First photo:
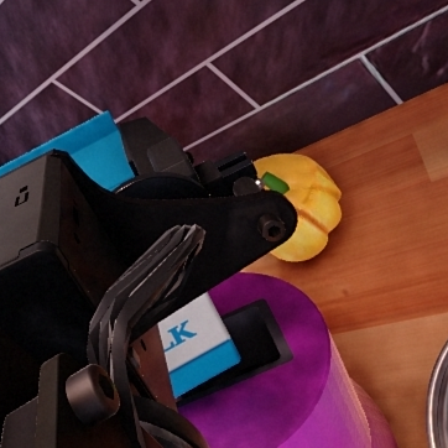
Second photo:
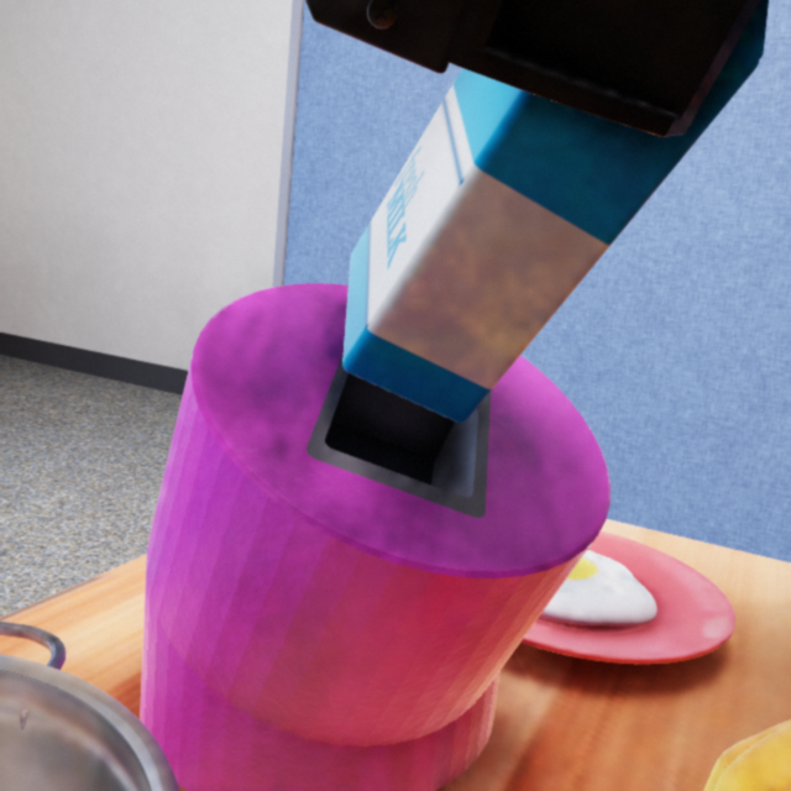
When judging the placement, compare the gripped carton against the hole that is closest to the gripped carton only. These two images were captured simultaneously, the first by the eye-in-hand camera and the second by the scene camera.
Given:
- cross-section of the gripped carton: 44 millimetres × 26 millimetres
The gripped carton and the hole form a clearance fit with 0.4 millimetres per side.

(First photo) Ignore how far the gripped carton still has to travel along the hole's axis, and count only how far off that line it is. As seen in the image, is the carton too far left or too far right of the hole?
Too far left
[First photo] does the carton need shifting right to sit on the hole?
yes
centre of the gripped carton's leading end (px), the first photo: (176, 371)
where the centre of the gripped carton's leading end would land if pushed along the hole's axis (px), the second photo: (392, 354)
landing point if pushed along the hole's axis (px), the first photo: (182, 380)
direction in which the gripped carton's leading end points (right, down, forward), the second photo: [-0.50, 0.69, 0.52]
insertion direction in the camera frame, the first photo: [0.45, 0.82, 0.36]
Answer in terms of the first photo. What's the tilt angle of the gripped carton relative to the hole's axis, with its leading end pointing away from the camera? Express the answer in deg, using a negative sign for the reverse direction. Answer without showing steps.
-10
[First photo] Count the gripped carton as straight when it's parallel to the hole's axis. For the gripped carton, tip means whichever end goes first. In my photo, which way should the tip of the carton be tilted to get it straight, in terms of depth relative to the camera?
Away from the camera
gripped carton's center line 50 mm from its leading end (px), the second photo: (552, 116)
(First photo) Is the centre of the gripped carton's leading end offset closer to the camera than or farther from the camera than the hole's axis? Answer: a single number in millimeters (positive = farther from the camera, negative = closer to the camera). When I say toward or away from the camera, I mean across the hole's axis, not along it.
-3.0
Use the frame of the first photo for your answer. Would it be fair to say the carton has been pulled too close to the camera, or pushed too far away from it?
pulled
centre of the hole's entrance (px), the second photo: (413, 400)
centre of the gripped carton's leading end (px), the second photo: (400, 335)
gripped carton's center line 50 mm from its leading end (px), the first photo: (112, 255)
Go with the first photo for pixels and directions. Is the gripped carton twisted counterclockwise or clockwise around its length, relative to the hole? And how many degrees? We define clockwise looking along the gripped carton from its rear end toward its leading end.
counterclockwise, 9°
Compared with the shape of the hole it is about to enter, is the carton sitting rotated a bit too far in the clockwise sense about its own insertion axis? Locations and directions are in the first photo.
No
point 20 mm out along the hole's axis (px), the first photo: (190, 315)
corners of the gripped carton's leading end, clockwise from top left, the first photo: (118, 379), (219, 324), (244, 362), (127, 427)
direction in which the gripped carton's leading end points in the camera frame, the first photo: [0.46, 0.87, 0.18]
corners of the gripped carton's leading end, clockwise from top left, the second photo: (348, 255), (447, 306), (463, 429), (338, 372)
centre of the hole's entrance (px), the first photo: (212, 353)
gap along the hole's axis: 5.0 mm
